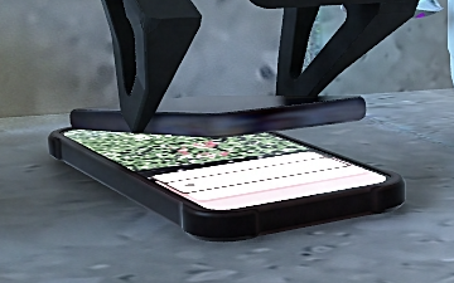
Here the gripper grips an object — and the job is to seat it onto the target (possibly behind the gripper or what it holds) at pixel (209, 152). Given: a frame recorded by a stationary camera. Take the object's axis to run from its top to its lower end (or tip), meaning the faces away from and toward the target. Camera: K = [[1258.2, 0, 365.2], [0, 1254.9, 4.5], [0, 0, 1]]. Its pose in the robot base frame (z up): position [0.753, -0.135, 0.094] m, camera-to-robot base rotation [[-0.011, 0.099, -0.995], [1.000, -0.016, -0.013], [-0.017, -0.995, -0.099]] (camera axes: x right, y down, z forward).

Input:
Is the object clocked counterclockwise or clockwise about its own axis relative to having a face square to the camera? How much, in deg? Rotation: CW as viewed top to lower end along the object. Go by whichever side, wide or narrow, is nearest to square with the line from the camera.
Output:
27 degrees counterclockwise

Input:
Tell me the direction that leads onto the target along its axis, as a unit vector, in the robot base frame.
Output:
[0.00, 0.00, -1.00]

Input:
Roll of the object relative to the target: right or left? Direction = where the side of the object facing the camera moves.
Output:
right

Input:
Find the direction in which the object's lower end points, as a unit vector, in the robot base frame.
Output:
[0.12, 0.06, -0.99]

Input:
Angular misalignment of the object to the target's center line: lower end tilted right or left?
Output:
right

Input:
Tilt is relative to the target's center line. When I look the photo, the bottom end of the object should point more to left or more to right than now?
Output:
left

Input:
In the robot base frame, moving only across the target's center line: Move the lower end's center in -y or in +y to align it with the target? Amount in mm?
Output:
0.3 mm +y

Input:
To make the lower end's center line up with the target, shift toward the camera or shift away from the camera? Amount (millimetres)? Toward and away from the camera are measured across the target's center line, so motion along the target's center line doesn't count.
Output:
Can't tell exactly from this view: somewhere between 7.0 mm toward and 3.0 mm away. A closer look or another angle would help.

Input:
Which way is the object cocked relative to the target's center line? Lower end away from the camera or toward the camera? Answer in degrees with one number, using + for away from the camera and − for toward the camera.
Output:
-7

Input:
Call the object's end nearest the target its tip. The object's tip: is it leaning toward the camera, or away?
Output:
toward
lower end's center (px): [207, 125]
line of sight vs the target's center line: 78 degrees
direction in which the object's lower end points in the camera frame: [0.08, 1.00, -0.02]
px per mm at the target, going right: 2.5
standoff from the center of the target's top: 11.3 mm
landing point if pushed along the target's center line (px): [208, 152]
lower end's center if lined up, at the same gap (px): [208, 124]
